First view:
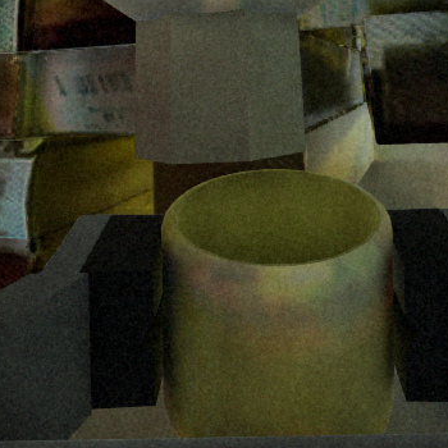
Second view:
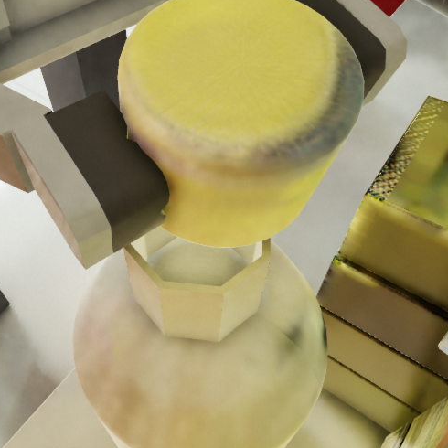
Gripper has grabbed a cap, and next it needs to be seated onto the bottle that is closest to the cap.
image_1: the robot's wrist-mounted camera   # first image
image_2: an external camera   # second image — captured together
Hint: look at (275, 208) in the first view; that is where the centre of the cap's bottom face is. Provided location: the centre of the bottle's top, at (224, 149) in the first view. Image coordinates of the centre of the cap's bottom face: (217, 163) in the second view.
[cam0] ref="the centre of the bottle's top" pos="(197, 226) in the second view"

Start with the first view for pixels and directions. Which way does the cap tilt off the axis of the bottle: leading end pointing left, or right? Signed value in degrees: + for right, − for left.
1
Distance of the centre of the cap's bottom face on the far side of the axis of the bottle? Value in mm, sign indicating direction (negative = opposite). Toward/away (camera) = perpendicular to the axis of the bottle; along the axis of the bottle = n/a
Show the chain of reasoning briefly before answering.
The first view: leading end at (275, 208), bottle at (224, 149)
The second view: leading end at (217, 163), bottle at (197, 226)
Let g be the gap along the axis, d the offset away from the first view's camera, and s the offset to the right in the first view
s ≈ 7.6 mm
In the first view it looks 8.7 mm out along the axis: 0.99 g - 0.12 d + 0.01 s = 8.7
In the second view it looks 11.5 mm out along the axis: 0.57 g - 0.67 d + 0.46 s = 11.5
Solving: g = 8.1 mm, d = -5.1 mm
So: -5.1
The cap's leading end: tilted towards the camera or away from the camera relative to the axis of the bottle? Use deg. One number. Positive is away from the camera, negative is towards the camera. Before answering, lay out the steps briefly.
Leading end at (275, 208)
20 mm back along its center line: (277, 345)
If it were straight, that would be at (283, 362)
The difference has a component of 14.3 px away from the camera
At about 3.64 px/mm, that's 14.3 / 3.64 = 3.9 mm
Its rear end leans asin(3.9 / 20) = 11° that way, so its leading end points towards the camera
So: -11
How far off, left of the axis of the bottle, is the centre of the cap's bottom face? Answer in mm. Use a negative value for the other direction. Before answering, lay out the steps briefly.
Leading end at (275, 208), bottle at (224, 149)
Gap along the axis ≈ 8.1 mm
Pushed straight on, it lands at (273, 151)
Its miss has a component of 48.4 px right
Scale that way ≈ 6.33 px/mm
Offset = 48.4 / 6.33 = 7.6 mm
So: -7.6
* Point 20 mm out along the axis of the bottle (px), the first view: (228, 287)
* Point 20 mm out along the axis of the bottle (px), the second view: (197, 151)
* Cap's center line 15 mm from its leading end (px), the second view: (230, 111)
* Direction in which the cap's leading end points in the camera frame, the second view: [0.00, 0.47, 0.89]
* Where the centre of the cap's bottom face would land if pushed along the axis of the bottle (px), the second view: (215, 191)
